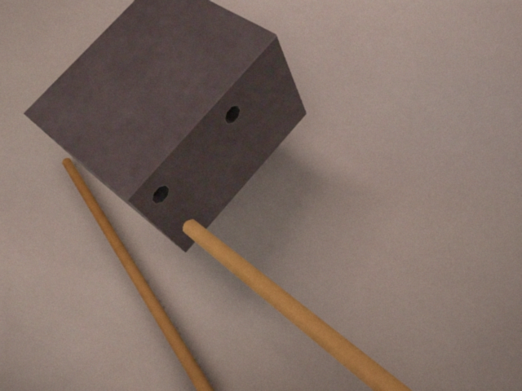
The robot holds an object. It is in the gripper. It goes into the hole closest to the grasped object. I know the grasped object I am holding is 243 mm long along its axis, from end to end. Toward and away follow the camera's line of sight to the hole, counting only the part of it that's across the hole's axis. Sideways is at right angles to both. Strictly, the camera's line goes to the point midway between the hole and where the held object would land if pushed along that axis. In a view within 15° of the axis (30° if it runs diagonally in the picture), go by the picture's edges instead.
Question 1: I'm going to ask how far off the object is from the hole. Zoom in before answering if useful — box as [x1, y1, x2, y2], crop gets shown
[120, 150, 250, 280]
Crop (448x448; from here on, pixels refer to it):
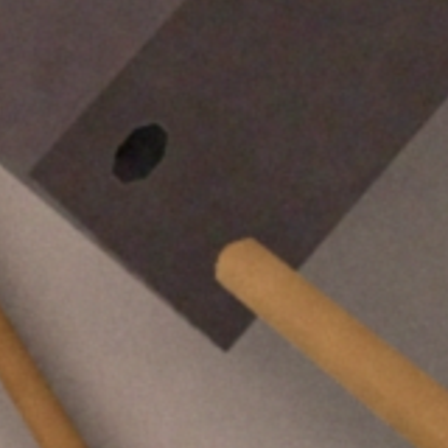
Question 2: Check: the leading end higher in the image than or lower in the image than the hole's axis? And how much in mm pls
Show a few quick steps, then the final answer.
Leading end at [229, 255], hole at [140, 153]
Gap along the axis ≈ 13.4 mm
Pushed straight in, it lands at [128, 174]
Its miss has a component of 23.3 px down in the image
Scale that way ≈ 11.58 px/mm
Offset = 23.3 / 11.58 = 2.0 mm
=> Lower, 2.0 mm
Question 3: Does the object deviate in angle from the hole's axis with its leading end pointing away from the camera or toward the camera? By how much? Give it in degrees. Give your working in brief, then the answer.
If it were straight, the object would be seen about 57° from end-on
It's seen about 58° from end-on
Its back end leans 58 - 57 = 1° away from the camera, so its leading end points toward the camera
=> Toward, 1 degree
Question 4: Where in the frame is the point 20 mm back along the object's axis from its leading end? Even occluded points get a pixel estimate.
[396, 390]
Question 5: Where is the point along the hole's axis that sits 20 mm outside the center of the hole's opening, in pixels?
[294, 275]
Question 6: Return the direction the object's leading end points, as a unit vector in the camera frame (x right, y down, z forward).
[-0.72, -0.51, 0.47]
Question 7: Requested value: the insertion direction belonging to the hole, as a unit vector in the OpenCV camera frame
[-0.71, -0.50, 0.49]
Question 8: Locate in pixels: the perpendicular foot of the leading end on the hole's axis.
[242, 234]
